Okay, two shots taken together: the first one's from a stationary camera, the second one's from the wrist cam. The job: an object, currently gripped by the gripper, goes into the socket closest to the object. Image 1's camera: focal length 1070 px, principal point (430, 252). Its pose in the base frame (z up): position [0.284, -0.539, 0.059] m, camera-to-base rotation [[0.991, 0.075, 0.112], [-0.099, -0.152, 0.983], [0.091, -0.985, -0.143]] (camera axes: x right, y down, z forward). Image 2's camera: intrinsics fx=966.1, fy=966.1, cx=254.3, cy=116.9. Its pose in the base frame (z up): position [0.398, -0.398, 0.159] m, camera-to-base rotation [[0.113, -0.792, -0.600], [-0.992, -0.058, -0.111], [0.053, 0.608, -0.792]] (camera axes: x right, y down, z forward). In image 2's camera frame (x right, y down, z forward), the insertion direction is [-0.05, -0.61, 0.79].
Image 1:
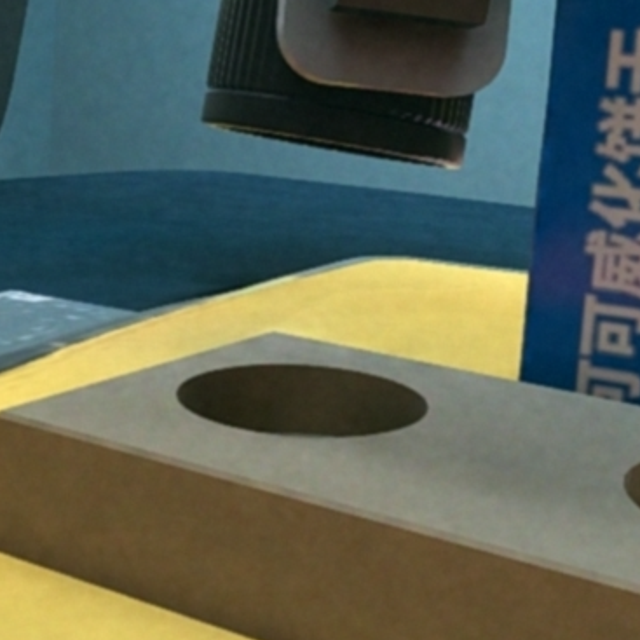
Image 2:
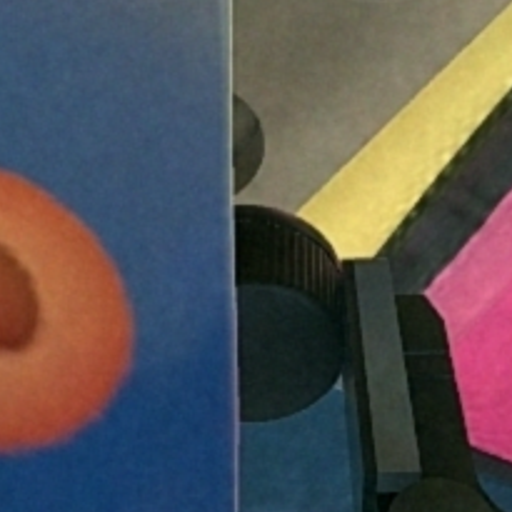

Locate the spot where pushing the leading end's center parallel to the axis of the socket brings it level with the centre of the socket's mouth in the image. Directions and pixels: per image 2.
(238, 147)
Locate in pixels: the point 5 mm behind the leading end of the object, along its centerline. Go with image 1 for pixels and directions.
(339, 103)
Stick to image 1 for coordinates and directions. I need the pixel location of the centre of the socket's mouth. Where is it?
(304, 396)
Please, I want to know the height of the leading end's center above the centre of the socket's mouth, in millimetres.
33.1
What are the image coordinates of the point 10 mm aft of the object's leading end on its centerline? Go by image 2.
(245, 322)
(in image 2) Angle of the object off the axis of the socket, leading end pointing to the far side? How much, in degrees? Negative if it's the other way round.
+5.5
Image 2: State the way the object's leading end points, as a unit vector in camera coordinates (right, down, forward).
[0.02, -0.53, 0.85]
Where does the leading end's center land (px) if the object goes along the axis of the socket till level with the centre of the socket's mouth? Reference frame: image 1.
(310, 424)
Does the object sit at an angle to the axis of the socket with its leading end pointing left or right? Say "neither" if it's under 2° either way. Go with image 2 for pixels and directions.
Right
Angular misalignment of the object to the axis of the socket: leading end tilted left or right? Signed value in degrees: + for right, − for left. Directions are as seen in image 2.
+4.2
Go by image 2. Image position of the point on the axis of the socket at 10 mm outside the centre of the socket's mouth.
(177, 183)
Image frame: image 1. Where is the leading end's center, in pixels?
(332, 146)
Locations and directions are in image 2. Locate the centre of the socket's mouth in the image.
(178, 148)
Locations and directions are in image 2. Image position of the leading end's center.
(247, 278)
